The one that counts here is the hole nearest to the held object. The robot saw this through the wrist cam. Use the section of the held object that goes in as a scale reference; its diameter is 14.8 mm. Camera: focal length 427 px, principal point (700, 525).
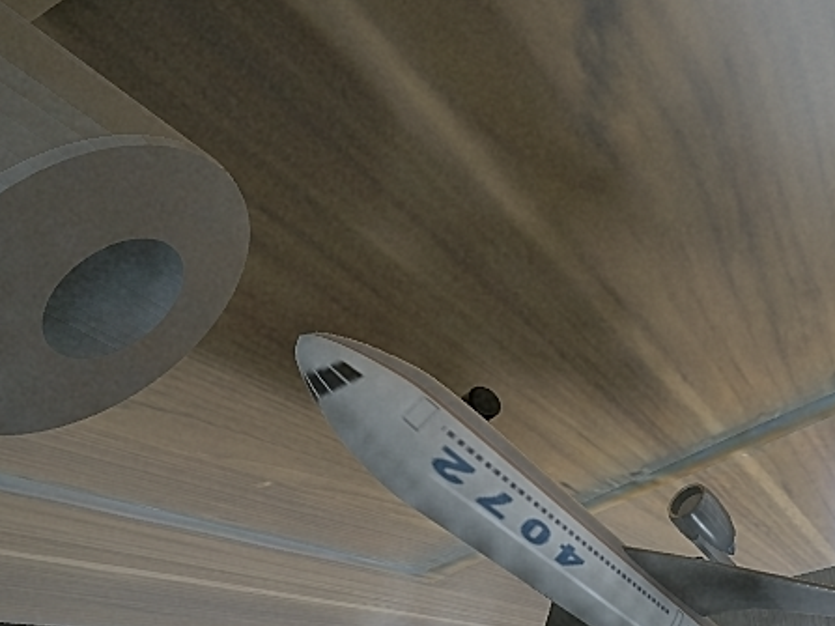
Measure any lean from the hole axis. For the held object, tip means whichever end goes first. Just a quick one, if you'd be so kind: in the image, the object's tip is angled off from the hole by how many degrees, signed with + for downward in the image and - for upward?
-9°
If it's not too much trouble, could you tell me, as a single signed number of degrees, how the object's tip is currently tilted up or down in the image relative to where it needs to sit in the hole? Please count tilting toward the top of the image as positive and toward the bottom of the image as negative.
+9°
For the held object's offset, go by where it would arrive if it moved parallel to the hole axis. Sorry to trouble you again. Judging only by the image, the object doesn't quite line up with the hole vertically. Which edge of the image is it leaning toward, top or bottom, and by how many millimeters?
Top, 6.9 mm
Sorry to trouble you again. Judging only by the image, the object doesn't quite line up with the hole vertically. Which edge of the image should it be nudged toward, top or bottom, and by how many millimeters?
Bottom, 6.9 mm
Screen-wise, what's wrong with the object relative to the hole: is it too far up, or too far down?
It's too far up on the screen.
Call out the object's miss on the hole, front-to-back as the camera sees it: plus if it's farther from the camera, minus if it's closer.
-3.8 mm
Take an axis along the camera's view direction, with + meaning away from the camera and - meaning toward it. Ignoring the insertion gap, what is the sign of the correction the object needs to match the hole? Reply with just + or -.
+
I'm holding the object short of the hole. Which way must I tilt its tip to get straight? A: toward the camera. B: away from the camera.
B
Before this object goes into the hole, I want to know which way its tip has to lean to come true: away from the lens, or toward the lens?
Away from the lens
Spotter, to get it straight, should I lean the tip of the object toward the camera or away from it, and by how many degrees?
Away from the camera, 7°
